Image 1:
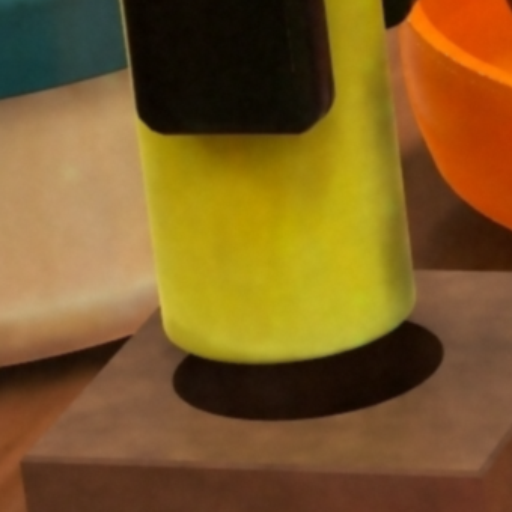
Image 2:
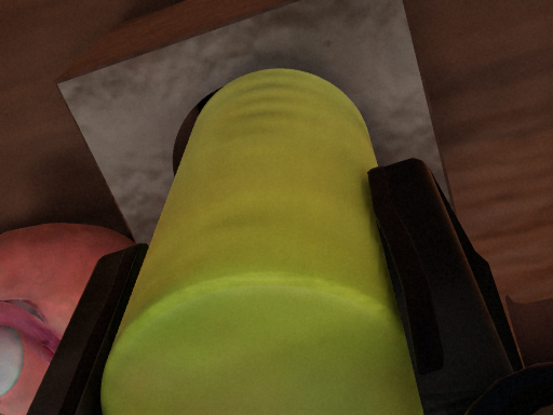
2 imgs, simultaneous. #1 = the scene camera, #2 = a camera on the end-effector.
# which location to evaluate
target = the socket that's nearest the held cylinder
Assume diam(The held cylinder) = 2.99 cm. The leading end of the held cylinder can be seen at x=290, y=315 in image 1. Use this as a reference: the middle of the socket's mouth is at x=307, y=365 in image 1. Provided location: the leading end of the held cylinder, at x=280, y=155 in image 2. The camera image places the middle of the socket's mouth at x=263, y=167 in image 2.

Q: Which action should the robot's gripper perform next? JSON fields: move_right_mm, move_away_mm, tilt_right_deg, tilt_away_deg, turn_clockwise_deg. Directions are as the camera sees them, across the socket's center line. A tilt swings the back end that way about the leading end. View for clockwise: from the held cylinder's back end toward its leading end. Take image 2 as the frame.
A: {"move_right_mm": -2.6, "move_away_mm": 4.4, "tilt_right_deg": 0, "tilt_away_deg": 0, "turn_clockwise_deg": 0}

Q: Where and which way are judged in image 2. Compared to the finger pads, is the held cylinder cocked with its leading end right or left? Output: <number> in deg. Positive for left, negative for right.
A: 0
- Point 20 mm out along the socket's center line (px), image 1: x=288, y=207
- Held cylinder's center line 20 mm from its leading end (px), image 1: x=270, y=157
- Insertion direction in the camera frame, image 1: [0.12, 0.92, 0.38]
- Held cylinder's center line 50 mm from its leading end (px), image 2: x=272, y=358
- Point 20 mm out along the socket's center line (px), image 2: x=259, y=223
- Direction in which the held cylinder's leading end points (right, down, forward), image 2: [0.02, -0.47, 0.88]
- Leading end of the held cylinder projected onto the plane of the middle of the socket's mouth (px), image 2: x=280, y=145
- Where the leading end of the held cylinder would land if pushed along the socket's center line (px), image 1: x=294, y=351

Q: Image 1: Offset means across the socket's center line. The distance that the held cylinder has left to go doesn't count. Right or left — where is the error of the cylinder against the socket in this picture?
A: Left

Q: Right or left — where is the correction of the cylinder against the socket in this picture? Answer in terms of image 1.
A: Right
